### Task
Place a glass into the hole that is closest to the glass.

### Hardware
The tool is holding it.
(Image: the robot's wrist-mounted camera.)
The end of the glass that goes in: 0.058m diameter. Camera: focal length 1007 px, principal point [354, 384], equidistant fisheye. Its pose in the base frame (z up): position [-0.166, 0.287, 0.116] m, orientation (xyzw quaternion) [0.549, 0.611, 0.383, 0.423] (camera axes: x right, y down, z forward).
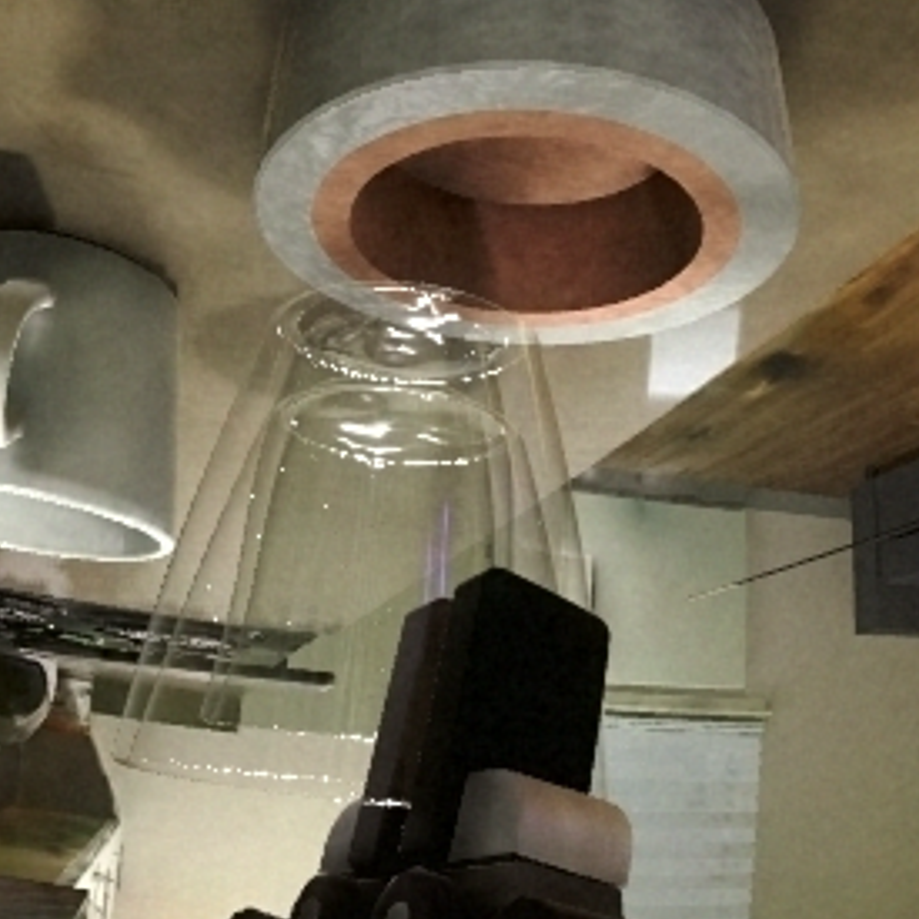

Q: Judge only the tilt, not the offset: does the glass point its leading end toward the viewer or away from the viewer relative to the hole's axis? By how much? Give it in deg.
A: 0 degrees

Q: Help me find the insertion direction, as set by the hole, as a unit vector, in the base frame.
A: [0.00, 0.00, -1.00]

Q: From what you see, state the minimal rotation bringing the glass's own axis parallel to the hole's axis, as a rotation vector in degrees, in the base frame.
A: [0, 0, 0]

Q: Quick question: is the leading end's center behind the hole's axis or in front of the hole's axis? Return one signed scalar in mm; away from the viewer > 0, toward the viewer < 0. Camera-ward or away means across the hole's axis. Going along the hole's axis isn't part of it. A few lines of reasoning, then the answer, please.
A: Leading end at [402, 335], hole at [525, 237]
Gap along the axis ≈ 15.0 mm
Pushed straight in, it lands at [409, 258]
Its miss has a component of 27.5 px away from the viewer
Scale that way ≈ 2.77 px/mm
Offset = 27.5 / 2.77 = 9.9 mm
Answer: 9.9

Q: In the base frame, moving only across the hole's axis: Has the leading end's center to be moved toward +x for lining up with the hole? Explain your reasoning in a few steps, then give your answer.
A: Move to the right ≈ 19.9 mm, along [-0.11, 0.99, 0.00]
Move away from the viewer ≈ -9.9 mm, along [0.99, 0.11, 0.00]
x: 19.9 × -0.11 + -9.9 × 0.99 = -12.0 mm
Answer: No

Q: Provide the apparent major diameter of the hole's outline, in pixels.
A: 354 px

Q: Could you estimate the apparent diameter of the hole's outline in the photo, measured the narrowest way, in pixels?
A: 177 px

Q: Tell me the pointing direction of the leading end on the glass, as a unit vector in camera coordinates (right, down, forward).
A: [0.09, -0.93, 0.35]

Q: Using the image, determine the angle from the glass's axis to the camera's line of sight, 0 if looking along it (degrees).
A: 67 degrees

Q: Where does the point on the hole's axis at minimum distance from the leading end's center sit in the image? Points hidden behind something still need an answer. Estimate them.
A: [523, 318]

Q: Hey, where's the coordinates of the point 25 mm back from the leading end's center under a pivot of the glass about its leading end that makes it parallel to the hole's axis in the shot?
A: [390, 476]
